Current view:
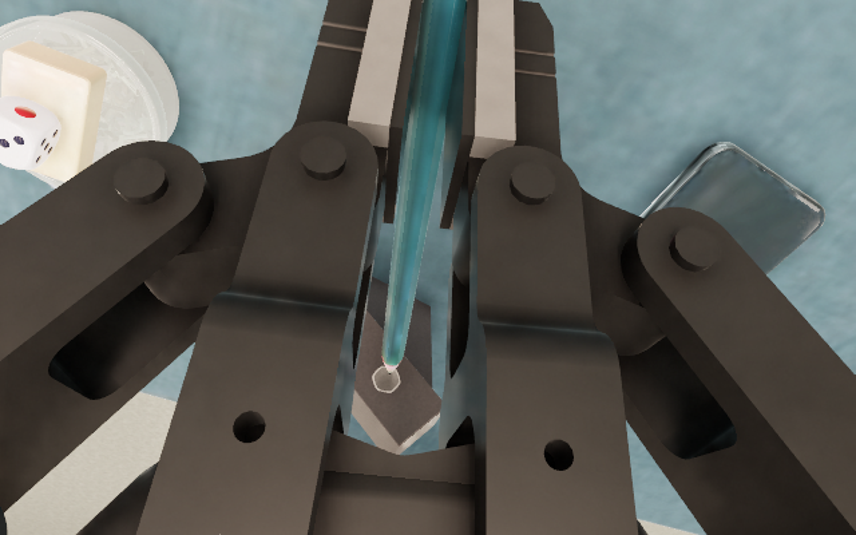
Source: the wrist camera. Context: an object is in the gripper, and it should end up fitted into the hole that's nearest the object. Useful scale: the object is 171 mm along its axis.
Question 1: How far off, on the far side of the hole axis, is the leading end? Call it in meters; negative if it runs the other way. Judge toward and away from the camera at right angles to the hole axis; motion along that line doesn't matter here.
0.000

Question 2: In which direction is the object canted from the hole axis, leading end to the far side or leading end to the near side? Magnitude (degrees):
1° to the near side

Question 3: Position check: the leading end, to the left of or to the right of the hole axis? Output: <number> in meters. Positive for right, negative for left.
0.001

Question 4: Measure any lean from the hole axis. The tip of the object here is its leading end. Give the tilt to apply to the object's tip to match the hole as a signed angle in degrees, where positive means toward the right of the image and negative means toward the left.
-4°

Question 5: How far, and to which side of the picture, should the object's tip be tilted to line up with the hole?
4° to the left

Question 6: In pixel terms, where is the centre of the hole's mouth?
(386, 379)

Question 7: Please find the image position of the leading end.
(389, 373)

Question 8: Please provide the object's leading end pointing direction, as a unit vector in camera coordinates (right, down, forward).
[-0.11, 0.53, 0.84]

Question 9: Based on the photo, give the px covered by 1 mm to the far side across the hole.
2.6

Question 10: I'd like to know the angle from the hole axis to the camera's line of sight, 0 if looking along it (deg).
20

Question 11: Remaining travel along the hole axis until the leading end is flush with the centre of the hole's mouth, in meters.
0.006 m

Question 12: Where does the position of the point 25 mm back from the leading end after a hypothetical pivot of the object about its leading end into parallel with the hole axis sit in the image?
(398, 348)

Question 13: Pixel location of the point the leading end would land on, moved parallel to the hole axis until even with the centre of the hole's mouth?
(387, 379)

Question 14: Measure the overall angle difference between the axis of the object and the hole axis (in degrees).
4
